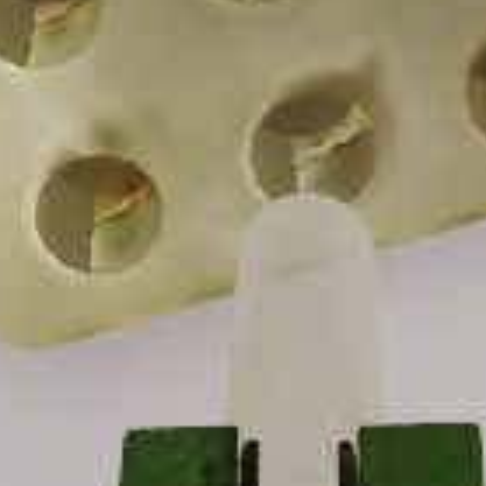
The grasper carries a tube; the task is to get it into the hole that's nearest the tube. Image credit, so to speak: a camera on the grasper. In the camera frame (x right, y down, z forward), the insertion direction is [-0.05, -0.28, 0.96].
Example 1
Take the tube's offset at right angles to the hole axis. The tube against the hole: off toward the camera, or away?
toward the camera
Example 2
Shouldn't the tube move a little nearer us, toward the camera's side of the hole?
No
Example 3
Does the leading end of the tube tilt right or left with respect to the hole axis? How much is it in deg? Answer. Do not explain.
4° right
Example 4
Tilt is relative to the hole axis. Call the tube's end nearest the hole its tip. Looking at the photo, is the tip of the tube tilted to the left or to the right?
To the right.
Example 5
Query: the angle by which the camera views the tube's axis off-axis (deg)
24
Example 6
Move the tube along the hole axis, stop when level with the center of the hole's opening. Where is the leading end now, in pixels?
[287, 137]
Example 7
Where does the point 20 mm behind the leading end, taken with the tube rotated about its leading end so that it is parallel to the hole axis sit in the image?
[323, 357]
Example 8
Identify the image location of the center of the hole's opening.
[313, 153]
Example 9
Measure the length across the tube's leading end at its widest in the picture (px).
136
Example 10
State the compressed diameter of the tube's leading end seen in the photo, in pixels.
125
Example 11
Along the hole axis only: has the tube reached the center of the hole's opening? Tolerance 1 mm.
No
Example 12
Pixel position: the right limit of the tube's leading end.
[374, 244]
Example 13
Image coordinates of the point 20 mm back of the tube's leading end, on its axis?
[304, 361]
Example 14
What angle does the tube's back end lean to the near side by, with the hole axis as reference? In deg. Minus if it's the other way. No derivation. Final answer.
0
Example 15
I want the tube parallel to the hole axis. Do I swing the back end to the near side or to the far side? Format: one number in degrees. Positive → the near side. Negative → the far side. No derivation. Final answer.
0
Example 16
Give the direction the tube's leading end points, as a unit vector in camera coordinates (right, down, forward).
[0.02, -0.30, 0.95]
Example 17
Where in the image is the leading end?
[306, 254]
